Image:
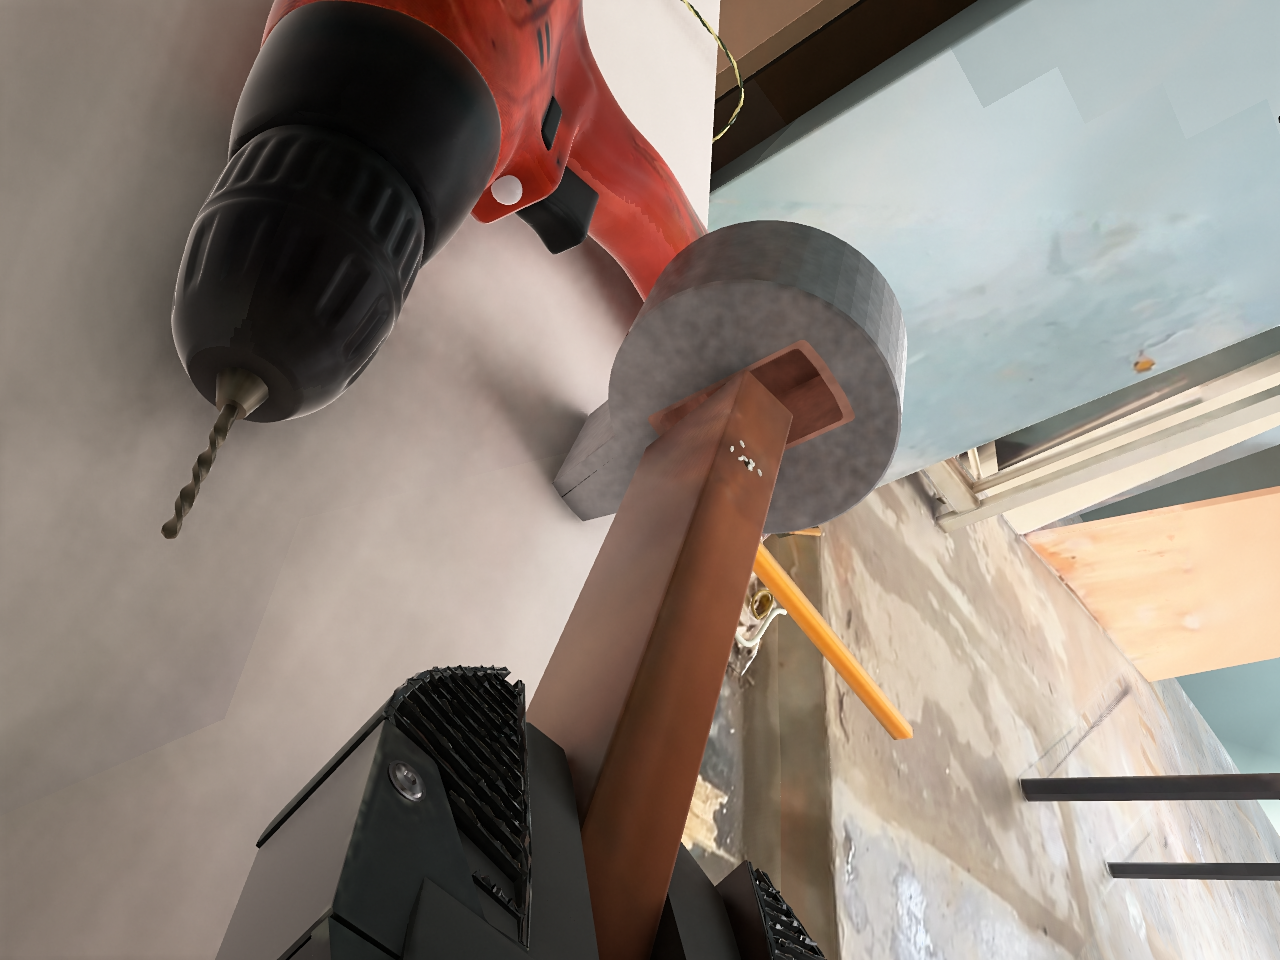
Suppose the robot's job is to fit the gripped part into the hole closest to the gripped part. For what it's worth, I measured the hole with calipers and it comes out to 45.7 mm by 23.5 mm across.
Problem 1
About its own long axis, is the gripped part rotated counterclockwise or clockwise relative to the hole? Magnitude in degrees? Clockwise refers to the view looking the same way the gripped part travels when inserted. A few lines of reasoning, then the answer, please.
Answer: Across its leading end, its midline runs from [692, 410] to [740, 456]
Matched to the hole, that would run from [697, 407] to [735, 459]
So it's rolled about 12° counterclockwise
Answer: 12 degrees counterclockwise
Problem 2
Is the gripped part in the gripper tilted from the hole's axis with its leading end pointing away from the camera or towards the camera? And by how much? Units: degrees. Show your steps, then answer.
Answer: If it were straight, the gripped part would be seen about 34° from end-on
It's seen about 34° from end-on
Its tail end leans 34 - 34 = 0°
Answer: 0 degrees
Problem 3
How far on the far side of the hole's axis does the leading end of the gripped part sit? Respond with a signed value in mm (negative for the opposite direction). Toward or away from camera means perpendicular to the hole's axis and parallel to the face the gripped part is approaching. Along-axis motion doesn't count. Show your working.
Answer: Leading end at [716, 433], hole at [749, 417]
Gap along the axis ≈ 2.0 mm
Pushed straight in, it lands at [718, 429]
Its miss has a component of 21.1 px away from the camera
Scale that way ≈ 3.15 px/mm
Offset = 21.1 / 3.15 = 6.7 mm
Answer: 6.7
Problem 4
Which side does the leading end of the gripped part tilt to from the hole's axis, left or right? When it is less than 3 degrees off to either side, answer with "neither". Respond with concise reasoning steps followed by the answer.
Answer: Leading end at [716, 433]
50 mm back along its center line: [675, 548]
If it were straight, that would be at [677, 547]
The difference has a component of 2.5 px left
At about 4.34 px/mm, that's 2.5 / 4.34 = 0.6 mm
Its tail end leans asin(0.6 / 50) = 1° that way, so its leading end points right
Answer: neither
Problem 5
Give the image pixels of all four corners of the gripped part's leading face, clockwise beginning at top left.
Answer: [643, 449], [745, 368], [794, 416], [690, 492]
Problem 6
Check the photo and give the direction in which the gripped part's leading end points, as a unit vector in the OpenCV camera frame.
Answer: [0.25, -0.57, 0.79]
